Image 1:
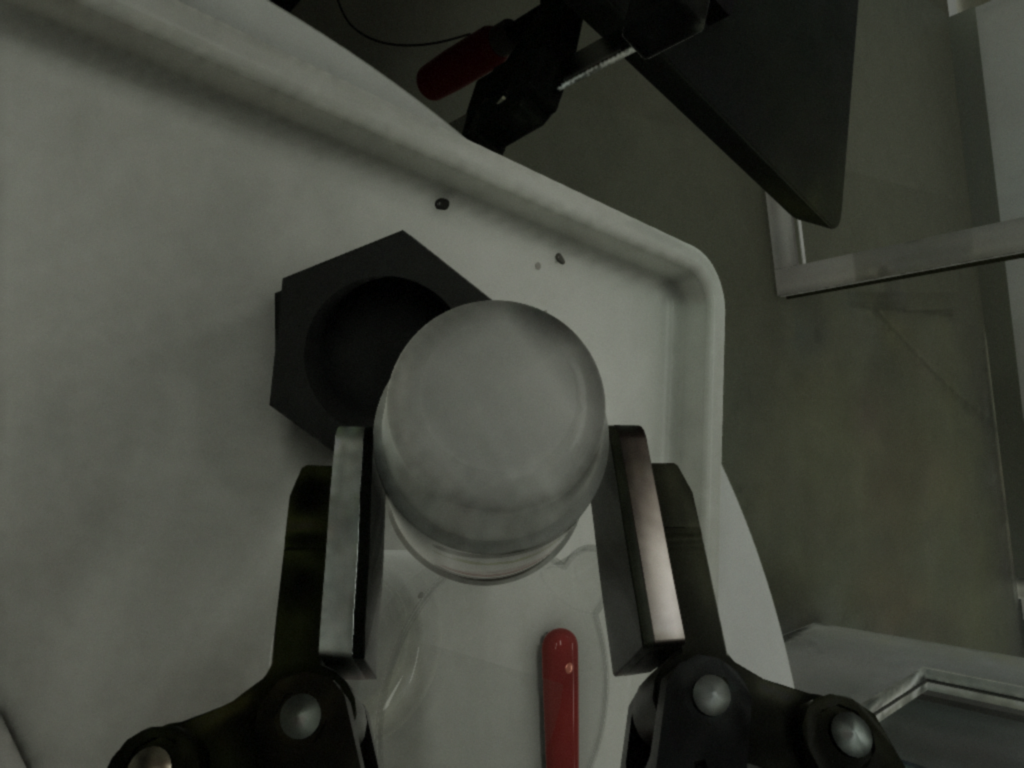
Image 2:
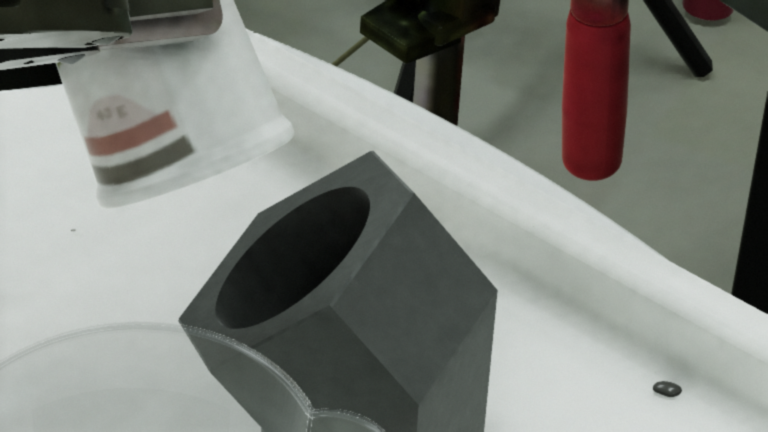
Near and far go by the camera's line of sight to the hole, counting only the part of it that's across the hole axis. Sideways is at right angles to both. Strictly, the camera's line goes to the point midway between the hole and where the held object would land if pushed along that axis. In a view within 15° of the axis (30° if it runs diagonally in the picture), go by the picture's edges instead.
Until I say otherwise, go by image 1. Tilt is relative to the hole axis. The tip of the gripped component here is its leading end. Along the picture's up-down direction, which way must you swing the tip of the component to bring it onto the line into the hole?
Upward
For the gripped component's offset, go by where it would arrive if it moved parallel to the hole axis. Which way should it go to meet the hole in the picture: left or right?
Left
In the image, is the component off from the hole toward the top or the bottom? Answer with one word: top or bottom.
bottom
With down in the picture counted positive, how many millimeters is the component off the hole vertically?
24 mm
